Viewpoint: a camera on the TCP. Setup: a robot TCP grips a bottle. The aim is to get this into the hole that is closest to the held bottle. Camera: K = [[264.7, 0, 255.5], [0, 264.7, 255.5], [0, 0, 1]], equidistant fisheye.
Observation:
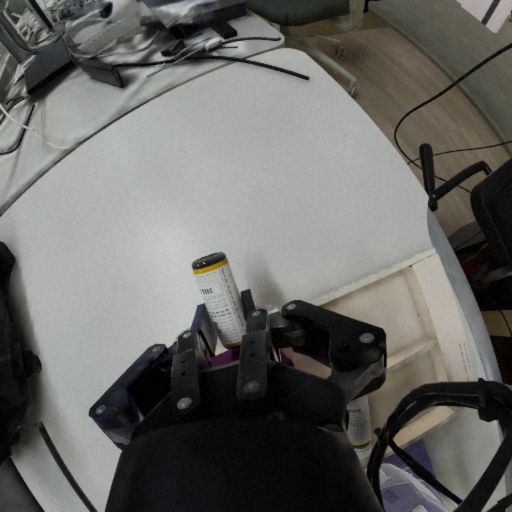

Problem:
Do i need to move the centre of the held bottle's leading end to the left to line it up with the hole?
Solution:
no
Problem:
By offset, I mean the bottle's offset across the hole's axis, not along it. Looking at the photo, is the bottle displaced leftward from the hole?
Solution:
Yes
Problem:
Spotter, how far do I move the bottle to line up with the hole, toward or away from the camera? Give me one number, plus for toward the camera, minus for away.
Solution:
-6.9 mm
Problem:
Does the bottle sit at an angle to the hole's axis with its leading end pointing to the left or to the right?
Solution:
left
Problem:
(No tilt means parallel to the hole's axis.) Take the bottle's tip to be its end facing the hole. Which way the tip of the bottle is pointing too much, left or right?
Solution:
It points too much to the left.
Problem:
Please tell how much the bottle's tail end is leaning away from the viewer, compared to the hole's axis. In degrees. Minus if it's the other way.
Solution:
-7.3
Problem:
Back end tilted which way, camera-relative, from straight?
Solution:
Toward the camera.
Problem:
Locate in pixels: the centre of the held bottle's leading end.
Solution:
(242, 349)
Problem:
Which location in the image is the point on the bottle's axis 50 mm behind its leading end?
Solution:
(217, 286)
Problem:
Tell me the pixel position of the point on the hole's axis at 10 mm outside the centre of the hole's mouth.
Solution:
(241, 339)
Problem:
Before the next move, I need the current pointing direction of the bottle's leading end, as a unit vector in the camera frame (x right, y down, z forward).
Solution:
[0.30, 0.94, 0.19]
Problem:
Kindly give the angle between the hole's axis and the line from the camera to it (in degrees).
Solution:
67.7°
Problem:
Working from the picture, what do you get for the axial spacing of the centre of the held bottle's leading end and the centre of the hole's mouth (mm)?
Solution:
5.3 mm
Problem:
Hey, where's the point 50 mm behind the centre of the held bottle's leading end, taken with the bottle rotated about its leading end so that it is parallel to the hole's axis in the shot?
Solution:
(214, 285)
